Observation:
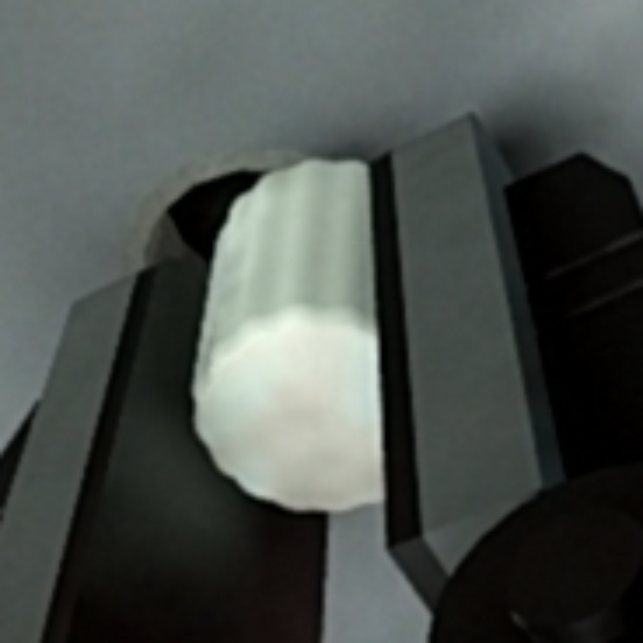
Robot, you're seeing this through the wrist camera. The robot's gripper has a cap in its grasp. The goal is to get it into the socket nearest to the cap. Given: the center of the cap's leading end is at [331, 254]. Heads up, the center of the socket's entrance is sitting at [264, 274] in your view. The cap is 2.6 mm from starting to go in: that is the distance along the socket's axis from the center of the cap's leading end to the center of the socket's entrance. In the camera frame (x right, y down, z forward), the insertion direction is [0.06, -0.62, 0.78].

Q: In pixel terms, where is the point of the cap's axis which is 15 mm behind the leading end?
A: [322, 384]
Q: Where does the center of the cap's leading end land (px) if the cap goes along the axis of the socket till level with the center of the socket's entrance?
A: [332, 233]
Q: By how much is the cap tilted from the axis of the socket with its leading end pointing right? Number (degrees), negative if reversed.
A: 1
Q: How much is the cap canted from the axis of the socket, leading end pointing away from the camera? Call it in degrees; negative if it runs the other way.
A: 3
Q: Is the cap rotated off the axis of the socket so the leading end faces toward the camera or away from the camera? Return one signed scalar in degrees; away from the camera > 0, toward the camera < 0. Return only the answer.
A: 3
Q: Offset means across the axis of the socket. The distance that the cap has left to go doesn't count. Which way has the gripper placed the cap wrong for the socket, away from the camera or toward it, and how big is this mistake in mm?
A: Toward the camera, 3.9 mm.
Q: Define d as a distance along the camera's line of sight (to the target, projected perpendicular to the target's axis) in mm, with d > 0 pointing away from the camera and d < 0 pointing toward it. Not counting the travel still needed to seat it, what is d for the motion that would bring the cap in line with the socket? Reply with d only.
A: 3.9
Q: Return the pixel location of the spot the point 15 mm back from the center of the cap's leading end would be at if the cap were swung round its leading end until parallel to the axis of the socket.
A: [323, 397]
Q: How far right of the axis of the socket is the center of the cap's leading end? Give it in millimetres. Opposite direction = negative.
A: 4.4
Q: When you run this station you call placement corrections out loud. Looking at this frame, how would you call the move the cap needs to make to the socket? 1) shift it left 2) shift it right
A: 1
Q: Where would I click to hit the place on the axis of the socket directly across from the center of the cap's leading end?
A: [262, 295]
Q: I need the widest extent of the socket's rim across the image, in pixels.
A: 243 px
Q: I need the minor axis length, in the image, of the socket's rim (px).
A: 198 px
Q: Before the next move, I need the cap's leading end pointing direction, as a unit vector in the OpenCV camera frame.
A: [0.06, -0.57, 0.82]
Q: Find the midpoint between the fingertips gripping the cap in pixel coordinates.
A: [346, 380]
